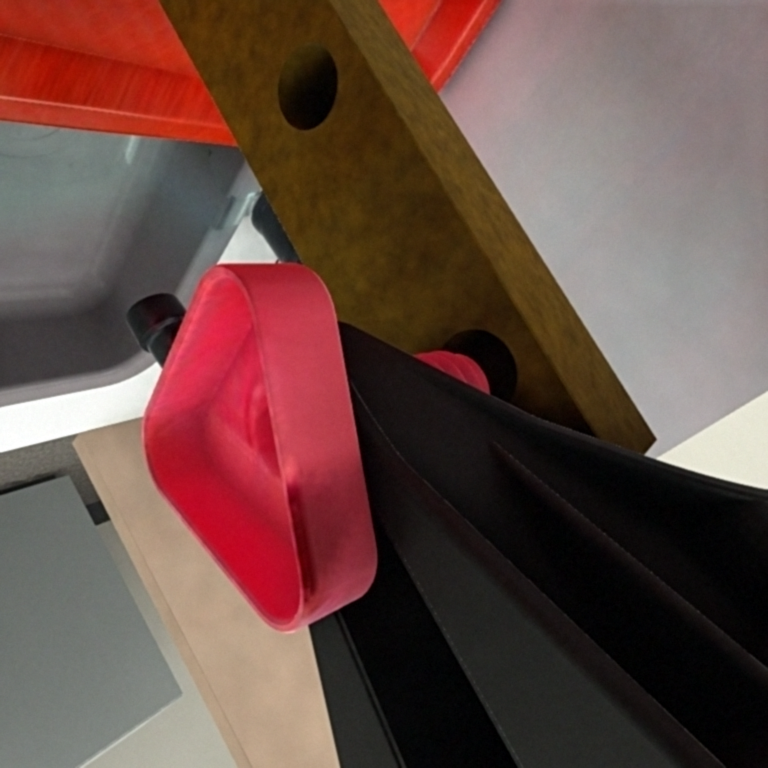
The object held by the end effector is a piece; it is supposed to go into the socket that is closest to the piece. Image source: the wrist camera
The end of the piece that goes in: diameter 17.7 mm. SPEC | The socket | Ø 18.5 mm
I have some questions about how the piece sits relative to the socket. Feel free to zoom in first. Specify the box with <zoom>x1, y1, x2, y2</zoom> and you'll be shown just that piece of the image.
<zoom>220, 140, 640, 560</zoom>
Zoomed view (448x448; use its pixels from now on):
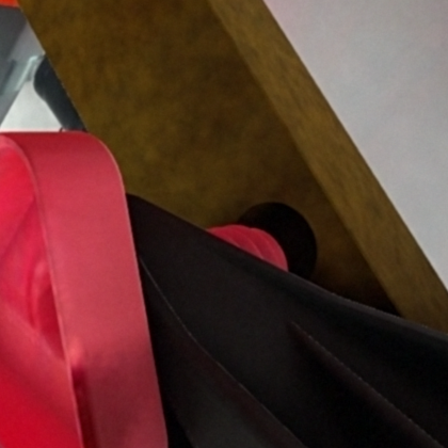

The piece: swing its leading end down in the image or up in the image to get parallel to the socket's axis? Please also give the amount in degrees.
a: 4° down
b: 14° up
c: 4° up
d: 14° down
c

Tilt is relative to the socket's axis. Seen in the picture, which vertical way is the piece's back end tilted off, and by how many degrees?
Up, 4°

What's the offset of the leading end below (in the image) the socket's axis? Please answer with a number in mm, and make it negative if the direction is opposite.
2.5

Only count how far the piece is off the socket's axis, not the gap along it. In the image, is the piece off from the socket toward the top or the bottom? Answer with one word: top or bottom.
bottom

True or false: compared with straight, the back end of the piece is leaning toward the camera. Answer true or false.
false

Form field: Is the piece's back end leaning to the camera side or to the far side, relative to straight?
The back end leans 10° to the far side.

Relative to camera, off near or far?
Far

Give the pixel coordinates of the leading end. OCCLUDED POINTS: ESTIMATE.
(258, 267)

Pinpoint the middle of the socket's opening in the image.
(272, 249)

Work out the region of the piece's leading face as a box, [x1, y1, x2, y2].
[228, 227, 291, 306]

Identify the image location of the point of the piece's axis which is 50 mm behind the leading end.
(31, 323)

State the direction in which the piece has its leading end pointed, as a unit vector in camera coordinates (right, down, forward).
[0.72, -0.15, 0.68]

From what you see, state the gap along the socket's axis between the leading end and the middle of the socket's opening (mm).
3.3 mm

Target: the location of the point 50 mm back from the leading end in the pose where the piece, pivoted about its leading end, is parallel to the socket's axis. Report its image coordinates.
(75, 335)

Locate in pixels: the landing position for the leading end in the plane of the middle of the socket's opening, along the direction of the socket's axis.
(266, 264)

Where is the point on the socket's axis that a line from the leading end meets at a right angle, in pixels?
(264, 251)

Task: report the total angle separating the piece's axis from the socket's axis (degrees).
11°
